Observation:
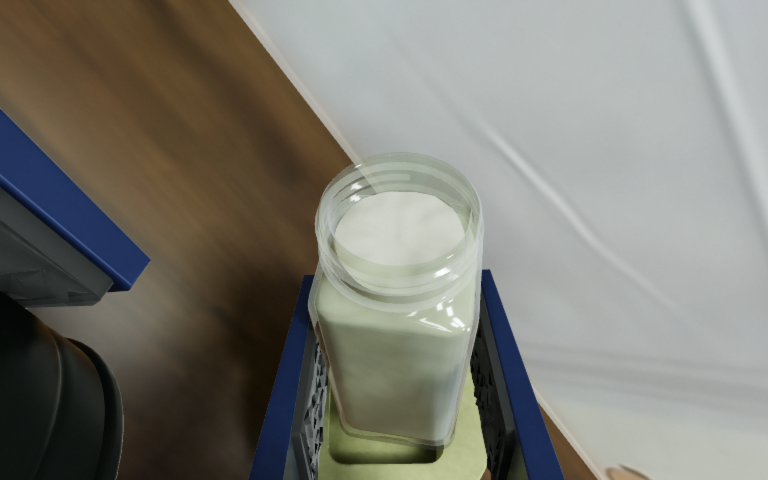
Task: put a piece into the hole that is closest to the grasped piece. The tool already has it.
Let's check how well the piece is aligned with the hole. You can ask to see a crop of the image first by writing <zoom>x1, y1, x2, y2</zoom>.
<zoom>210, 50, 640, 480</zoom>
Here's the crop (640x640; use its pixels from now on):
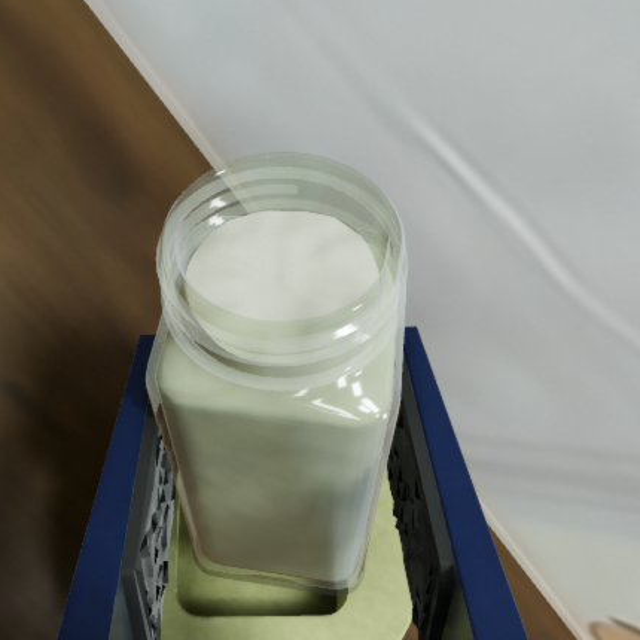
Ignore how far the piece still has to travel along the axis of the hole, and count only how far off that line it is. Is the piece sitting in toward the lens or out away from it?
out
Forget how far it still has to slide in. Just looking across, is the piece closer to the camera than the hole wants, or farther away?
farther away
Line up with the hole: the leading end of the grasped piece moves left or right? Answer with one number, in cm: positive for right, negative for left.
-0.4
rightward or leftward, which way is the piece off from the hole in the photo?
rightward
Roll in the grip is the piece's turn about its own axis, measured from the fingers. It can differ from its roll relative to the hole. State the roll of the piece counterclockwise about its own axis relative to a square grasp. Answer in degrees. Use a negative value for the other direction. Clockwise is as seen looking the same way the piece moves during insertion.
-10
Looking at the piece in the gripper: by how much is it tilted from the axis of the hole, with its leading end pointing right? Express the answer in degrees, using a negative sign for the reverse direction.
8
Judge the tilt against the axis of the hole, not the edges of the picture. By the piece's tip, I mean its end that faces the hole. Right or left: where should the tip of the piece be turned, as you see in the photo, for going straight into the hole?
left
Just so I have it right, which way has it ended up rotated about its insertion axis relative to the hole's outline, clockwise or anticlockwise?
Clockwise
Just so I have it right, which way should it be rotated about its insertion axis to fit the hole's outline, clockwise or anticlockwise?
Anticlockwise
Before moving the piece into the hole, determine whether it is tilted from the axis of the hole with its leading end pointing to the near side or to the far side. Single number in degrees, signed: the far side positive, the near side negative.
-3
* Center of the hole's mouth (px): x=260, y=526
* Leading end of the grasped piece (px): x=286, y=502
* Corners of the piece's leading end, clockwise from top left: x=221, y=418, x=374, y=438, x=362, y=600, x=187, y=572
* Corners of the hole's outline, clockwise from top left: x=180, y=446, x=336, y=447, x=350, y=615, x=173, y=617
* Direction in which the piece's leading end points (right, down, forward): [0.03, 0.63, 0.78]
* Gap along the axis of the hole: 0.6 cm
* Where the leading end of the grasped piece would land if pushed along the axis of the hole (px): x=283, y=509
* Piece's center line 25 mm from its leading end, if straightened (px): x=298, y=466
